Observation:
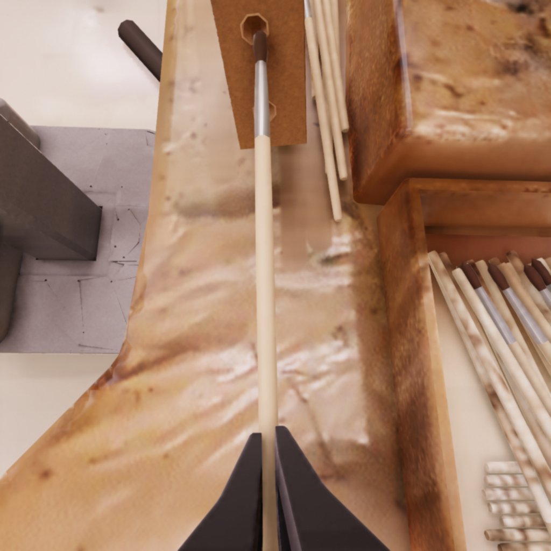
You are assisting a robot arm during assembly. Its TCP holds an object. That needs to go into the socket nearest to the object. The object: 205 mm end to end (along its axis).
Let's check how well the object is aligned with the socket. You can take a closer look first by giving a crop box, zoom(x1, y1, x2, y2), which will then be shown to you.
zoom(210, 0, 310, 100)
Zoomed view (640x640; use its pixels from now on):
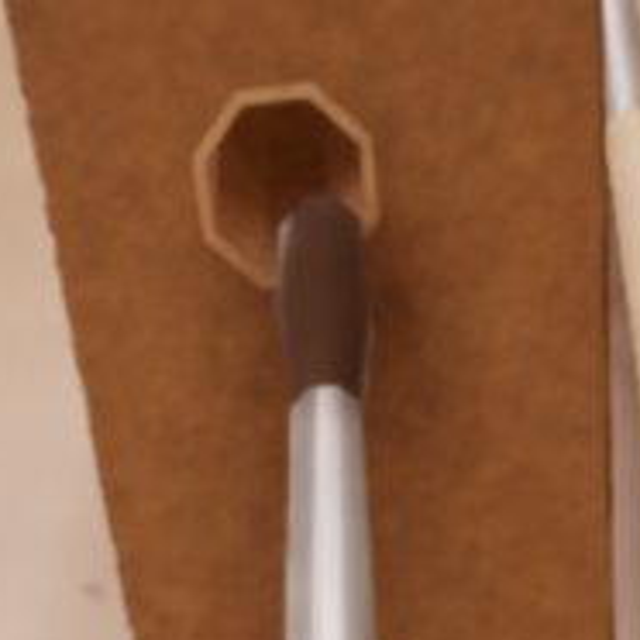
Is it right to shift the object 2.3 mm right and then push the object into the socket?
No. That move goes the wrong way. Swing the object's rear end 18 degrees toward the camera, pivoting on its leading end. Shift the object 2.3 mm left. Then push it straight in.
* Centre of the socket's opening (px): (286, 189)
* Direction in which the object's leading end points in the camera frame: [-0.03, -0.96, 0.27]
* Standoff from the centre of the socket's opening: 1.4 mm
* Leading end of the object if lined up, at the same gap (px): (286, 199)
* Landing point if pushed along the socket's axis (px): (321, 178)
